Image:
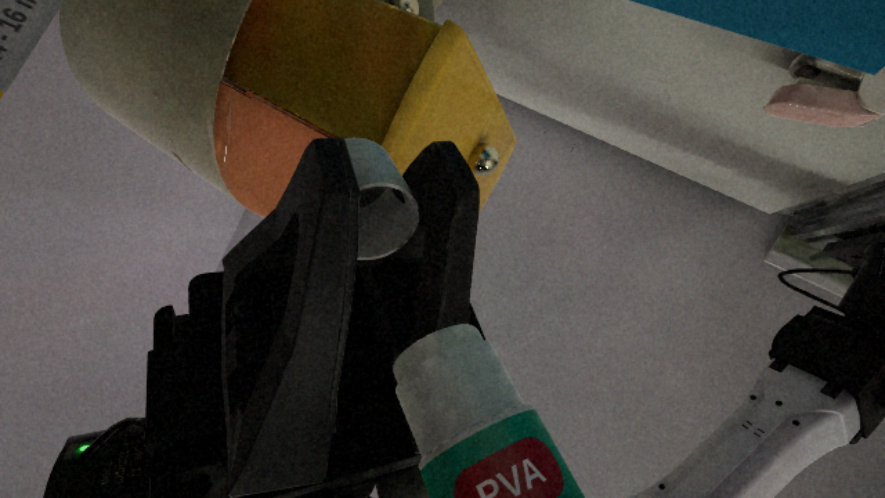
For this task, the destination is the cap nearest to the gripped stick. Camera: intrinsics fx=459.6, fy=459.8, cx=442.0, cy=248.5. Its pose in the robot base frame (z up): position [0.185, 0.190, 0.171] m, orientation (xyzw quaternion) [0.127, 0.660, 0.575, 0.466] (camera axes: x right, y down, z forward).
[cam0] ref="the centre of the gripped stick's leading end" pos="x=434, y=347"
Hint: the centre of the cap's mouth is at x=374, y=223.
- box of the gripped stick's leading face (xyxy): [390, 321, 476, 372]
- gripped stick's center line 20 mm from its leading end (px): x=491, y=466
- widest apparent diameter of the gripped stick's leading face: 95 px
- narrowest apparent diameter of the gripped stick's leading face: 31 px
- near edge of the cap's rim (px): x=359, y=190
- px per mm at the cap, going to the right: 4.9
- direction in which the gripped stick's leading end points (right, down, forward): [-0.42, -0.76, 0.49]
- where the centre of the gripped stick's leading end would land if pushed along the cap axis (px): x=384, y=239
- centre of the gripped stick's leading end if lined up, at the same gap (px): x=425, y=332
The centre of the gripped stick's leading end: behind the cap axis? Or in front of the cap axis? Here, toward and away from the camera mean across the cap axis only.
behind
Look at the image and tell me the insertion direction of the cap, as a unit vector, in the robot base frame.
[0.95, 0.00, -0.30]
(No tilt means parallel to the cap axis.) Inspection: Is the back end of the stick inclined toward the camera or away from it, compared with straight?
The back end is inclined 15° away from the camera.
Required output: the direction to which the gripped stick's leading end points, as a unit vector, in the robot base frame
[0.88, -0.22, -0.42]
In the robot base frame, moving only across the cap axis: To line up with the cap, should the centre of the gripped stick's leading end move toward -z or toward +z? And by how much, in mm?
-z, 2.5 mm
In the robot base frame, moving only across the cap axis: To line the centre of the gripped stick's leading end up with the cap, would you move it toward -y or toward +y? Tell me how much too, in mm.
-y, 4.4 mm
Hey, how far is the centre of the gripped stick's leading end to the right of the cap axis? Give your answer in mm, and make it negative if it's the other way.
0.3
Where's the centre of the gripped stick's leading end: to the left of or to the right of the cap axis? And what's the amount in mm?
right, 0.3 mm
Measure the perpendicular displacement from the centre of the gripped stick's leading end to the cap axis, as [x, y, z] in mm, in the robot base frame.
[-0.8, -4.4, -2.5]
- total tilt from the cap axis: 15°
